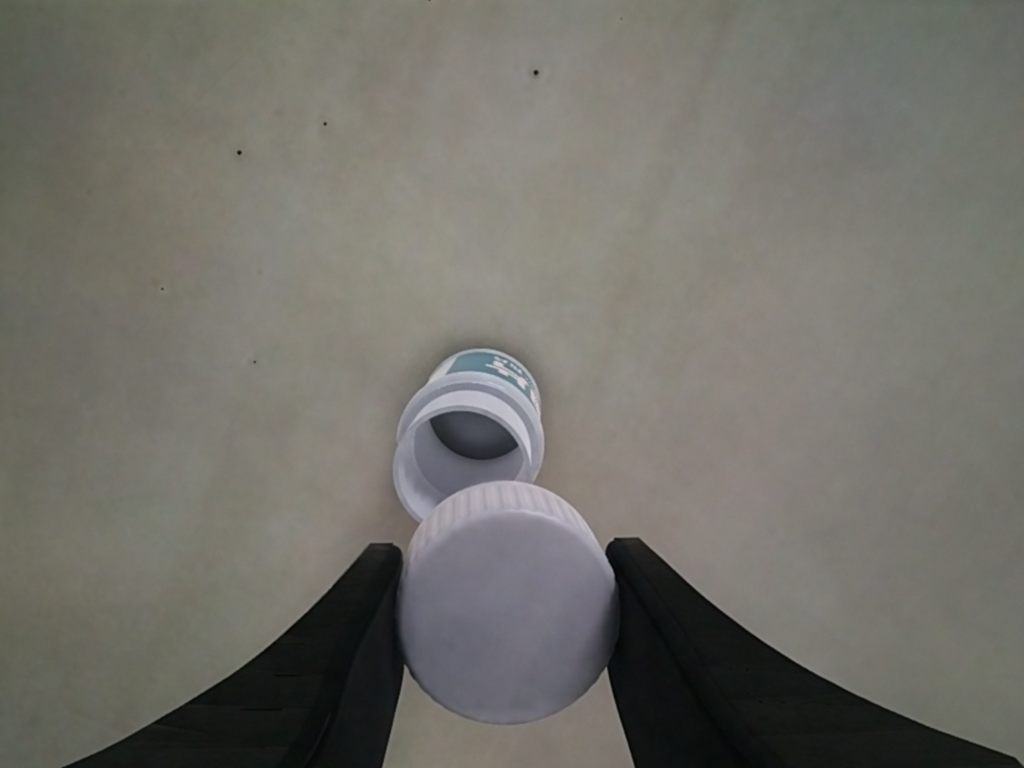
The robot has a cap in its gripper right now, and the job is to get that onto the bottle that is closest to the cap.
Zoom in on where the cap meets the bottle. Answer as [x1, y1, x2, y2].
[280, 330, 680, 730]
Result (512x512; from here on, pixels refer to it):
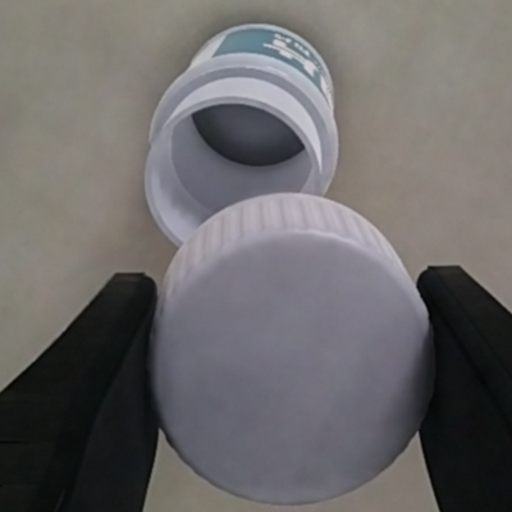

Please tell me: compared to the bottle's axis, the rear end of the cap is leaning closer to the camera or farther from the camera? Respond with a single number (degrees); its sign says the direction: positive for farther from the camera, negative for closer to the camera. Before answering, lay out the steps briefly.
If it were straight, the cap would be seen about 27° from end-on
It's seen about 21° from end-on
Its rear end leans 27 - 21 = 6° closer to the camera, so its leading end points farther from the camera
Answer: -6

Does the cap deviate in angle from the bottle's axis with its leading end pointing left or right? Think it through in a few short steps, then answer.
Leading end at (285, 315)
10 mm back along its center line: (289, 344)
If it were straight, that would be at (282, 351)
The difference has a component of 5.6 px right
At about 7.71 px/mm, that's 5.6 / 7.71 = 0.7 mm
Its rear end leans asin(0.7 / 10) = 4° that way, so its leading end points left
Answer: Left

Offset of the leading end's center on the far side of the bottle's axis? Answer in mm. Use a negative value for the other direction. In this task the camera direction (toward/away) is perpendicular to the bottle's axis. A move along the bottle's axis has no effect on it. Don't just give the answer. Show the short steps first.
Leading end at (285, 315), bottle at (232, 182)
Gap along the axis ≈ 30.1 mm
Pushed straight on, it lands at (291, 235)
Its miss has a component of 41.9 px farther from the camera
Scale that way ≈ 5.45 px/mm
Offset = 41.9 / 5.45 = 7.7 mm
Answer: 7.7
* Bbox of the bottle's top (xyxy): [144, 96, 321, 265]
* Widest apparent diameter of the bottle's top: 178 px
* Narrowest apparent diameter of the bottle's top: 169 px
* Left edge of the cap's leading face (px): (159, 297)
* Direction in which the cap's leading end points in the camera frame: [-0.07, -0.08, 0.99]
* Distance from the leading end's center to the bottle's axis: 14.0 mm
